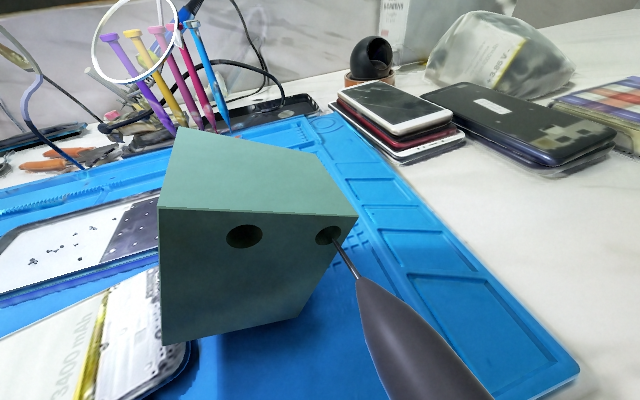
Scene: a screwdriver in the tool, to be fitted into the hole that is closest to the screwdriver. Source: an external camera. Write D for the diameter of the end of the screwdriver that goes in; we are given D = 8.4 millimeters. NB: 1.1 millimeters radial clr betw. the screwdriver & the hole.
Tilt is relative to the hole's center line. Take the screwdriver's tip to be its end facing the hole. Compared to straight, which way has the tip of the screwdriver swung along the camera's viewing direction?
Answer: Away from the camera
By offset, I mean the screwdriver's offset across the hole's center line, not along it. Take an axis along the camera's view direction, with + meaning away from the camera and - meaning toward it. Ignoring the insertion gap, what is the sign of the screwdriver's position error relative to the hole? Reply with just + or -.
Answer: +
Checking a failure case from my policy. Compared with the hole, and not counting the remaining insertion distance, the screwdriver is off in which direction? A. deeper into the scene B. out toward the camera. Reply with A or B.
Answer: A
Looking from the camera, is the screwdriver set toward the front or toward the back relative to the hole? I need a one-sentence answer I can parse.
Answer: It is set toward the back.
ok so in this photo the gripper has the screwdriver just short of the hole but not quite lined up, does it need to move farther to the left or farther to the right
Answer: farther to the left
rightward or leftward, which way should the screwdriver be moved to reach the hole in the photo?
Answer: leftward
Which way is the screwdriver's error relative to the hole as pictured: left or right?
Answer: Right
